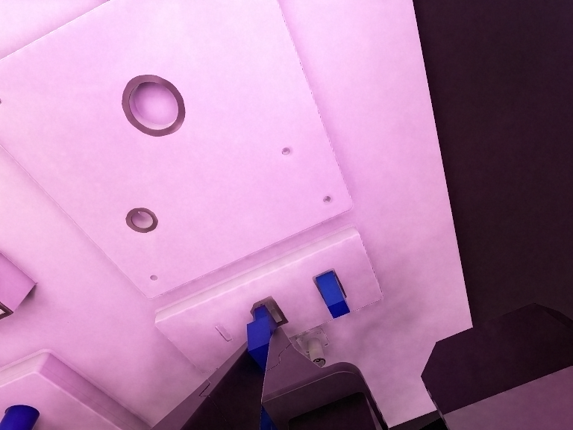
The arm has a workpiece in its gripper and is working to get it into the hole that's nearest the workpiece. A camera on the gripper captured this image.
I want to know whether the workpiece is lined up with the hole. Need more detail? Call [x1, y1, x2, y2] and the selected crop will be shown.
[200, 270, 300, 370]
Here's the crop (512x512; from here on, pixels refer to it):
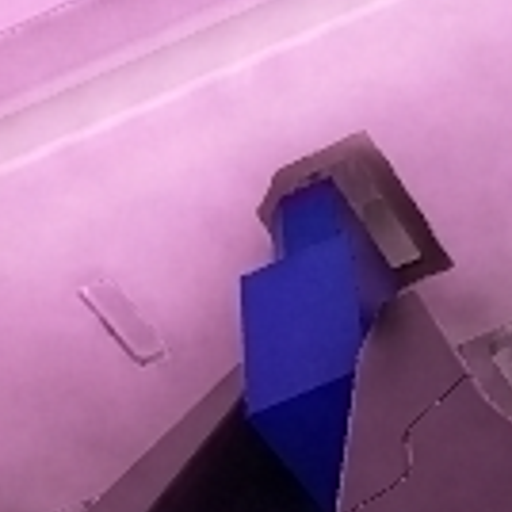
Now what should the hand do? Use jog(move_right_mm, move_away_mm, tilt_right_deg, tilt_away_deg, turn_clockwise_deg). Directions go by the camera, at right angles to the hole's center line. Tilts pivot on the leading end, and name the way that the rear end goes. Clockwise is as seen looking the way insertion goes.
jog(2.2, -0.5, 0, 0, 0)
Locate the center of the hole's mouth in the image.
(348, 227)
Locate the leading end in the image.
(329, 238)
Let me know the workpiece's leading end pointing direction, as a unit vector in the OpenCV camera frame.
[-0.14, -0.49, 0.86]
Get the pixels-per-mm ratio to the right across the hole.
9.4
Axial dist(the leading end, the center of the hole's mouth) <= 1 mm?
Yes
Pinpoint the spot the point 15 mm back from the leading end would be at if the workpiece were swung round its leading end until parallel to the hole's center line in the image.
(342, 353)
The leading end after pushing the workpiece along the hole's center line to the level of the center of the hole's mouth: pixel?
(329, 233)
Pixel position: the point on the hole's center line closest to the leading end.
(349, 232)
